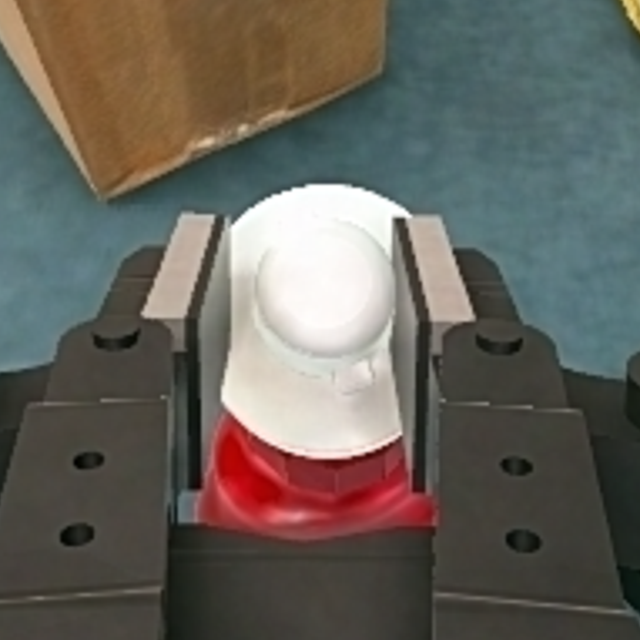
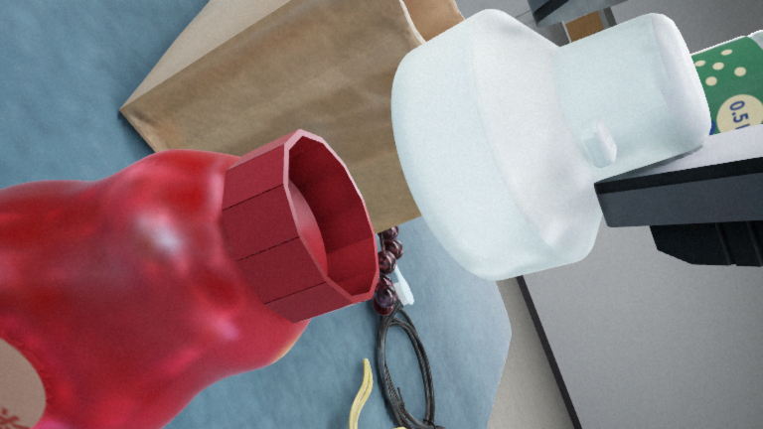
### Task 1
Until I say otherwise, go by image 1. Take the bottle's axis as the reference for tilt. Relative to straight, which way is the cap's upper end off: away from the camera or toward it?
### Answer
Its upper end is off toward the camera.
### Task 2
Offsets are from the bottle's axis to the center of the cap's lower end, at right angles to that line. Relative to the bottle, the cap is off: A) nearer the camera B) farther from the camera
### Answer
A
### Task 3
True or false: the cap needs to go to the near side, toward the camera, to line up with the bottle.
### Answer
False
